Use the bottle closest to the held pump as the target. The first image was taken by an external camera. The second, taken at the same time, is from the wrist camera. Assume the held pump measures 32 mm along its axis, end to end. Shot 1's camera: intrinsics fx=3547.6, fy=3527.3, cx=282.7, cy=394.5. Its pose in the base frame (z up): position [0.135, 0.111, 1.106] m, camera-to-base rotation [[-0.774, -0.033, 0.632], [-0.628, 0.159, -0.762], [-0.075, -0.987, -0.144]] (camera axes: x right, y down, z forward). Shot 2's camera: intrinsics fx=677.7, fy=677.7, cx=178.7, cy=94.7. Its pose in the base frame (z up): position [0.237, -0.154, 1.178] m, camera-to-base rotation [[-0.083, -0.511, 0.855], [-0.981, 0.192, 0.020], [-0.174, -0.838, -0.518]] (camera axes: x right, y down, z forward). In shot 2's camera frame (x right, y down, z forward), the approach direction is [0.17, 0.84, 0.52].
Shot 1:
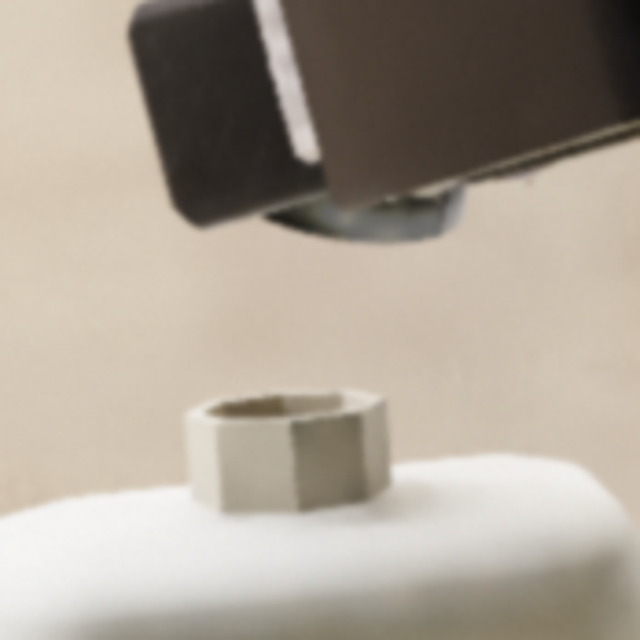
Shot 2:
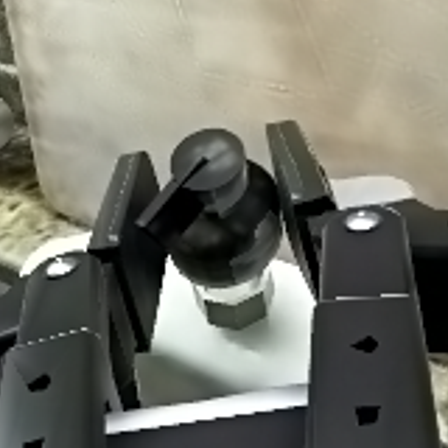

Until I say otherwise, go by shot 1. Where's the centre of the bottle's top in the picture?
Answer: (285, 406)

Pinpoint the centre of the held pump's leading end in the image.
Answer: (342, 199)

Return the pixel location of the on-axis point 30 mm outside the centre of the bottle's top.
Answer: (262, 103)

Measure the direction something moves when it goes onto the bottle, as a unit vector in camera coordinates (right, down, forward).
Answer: [0.07, 0.99, 0.14]

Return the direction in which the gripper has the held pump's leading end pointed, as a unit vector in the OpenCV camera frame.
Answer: [-0.16, 0.92, 0.35]

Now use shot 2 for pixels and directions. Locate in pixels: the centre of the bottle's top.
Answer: (230, 272)

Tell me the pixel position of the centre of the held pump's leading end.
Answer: (225, 236)

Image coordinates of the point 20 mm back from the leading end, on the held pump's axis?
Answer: (213, 187)

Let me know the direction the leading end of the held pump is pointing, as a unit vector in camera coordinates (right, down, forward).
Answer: [0.16, 0.63, 0.76]

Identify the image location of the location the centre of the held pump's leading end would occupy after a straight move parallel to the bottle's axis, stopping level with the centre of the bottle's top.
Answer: (237, 300)

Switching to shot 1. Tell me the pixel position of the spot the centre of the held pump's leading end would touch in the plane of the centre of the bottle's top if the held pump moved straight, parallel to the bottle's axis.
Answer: (358, 408)

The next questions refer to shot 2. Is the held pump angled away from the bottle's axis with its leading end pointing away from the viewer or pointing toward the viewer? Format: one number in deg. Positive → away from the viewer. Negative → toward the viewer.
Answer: 18

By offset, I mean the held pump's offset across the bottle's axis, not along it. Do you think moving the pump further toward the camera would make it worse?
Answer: Yes

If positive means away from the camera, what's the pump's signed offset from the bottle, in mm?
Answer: -9 mm

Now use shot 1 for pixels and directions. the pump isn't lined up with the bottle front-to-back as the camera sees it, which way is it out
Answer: forward, toward the camera

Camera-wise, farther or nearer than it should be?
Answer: Nearer

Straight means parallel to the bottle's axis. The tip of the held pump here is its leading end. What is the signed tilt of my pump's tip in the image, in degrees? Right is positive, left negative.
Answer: -13°
